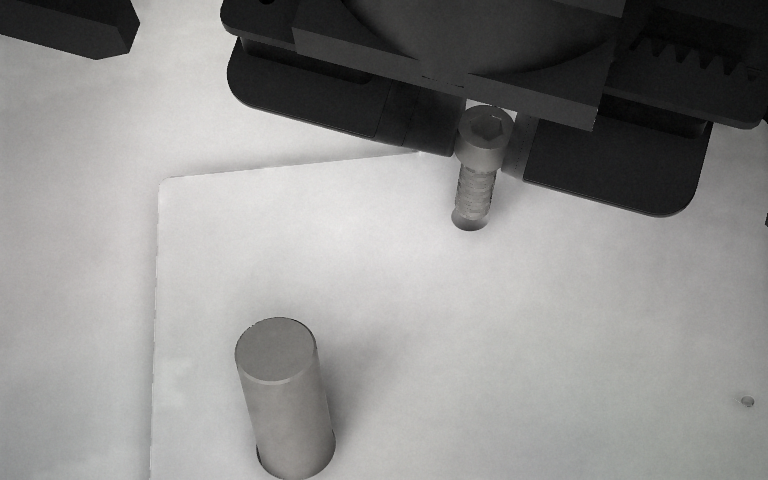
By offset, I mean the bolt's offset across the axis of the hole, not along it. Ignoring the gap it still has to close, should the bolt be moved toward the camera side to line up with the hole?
No
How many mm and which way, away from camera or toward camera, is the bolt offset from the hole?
3.8 mm toward the camera.
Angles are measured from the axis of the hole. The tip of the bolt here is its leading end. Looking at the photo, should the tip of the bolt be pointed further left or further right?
It should be pointed further right.
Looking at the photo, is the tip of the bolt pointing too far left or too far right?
It's pointing too far left.
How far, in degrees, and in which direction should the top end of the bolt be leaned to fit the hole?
7.9° to the left
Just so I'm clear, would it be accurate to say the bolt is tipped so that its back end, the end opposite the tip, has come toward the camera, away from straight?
Yes
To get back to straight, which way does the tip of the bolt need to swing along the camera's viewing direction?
Toward the camera
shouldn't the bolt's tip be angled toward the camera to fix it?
yes
